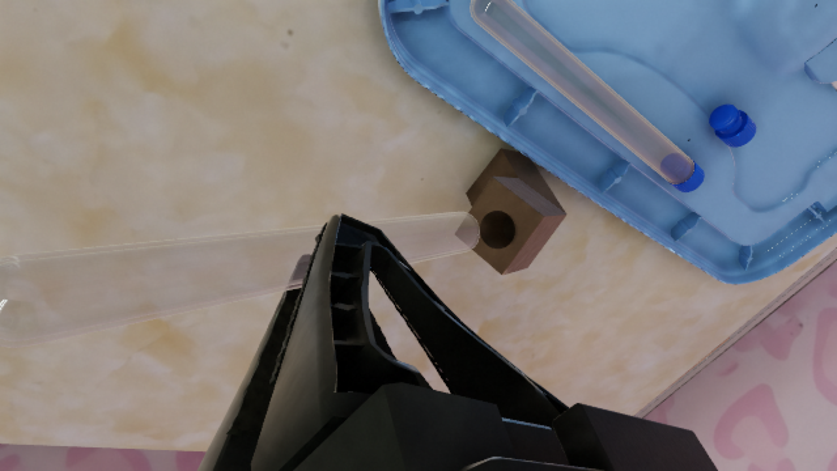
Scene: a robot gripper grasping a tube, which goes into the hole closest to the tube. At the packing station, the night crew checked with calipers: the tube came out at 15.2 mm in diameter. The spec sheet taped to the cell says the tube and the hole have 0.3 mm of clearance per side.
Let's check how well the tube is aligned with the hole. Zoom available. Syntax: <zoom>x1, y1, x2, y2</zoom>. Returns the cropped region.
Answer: <zoom>350, 170, 530, 350</zoom>
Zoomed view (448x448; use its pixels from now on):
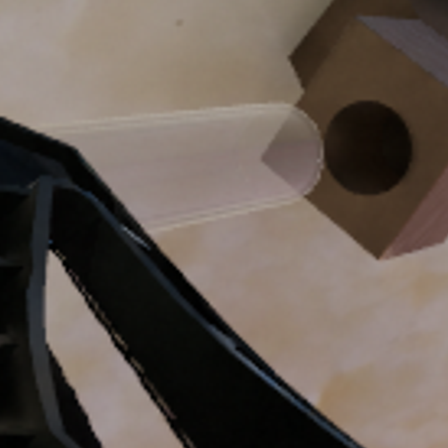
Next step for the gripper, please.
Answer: Shift the tube 0.8 mm down in the image and 1.6 mm towards the camera. Then push it straight in.
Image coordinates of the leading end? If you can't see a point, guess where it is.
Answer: (277,153)
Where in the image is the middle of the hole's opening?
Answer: (366,148)
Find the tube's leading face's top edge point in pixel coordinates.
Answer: (271,103)
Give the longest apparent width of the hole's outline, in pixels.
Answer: 95 px
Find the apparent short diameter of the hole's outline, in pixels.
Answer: 88 px
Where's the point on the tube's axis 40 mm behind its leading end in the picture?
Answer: (127,176)
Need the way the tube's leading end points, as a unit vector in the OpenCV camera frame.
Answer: [0.53, -0.08, 0.84]
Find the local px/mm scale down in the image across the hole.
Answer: 6.0
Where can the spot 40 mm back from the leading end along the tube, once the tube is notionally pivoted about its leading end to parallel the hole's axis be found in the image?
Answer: (126,170)
